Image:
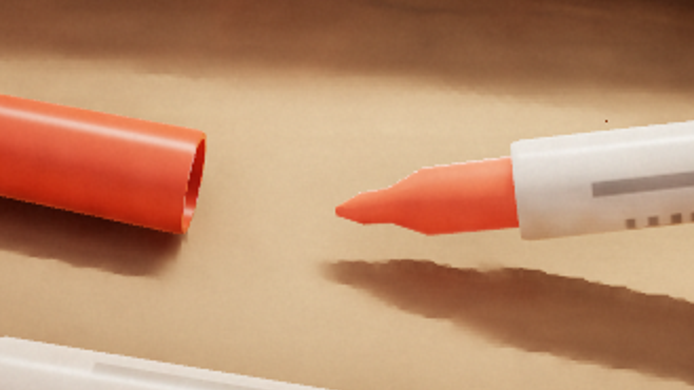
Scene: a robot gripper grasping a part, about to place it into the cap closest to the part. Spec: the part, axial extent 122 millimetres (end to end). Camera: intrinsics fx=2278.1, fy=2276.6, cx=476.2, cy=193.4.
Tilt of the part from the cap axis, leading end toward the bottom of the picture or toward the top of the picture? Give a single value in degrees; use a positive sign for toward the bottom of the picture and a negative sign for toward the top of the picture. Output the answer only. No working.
17
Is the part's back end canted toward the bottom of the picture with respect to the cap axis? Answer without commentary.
no
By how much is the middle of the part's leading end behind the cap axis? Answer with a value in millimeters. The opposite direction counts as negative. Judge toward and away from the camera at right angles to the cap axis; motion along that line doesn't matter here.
0.4
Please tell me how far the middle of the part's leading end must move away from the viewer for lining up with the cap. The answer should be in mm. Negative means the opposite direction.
-0.4
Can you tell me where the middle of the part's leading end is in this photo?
(335, 211)
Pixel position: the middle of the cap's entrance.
(194, 182)
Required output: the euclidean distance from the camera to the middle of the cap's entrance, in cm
25.4 cm
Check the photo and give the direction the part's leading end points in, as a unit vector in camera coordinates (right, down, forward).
[-0.99, 0.11, 0.05]
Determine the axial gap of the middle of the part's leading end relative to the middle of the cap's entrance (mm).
16.0
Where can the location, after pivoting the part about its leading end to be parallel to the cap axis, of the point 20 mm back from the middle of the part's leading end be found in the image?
(513, 246)
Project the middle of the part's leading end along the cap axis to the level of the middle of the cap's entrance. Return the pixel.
(194, 183)
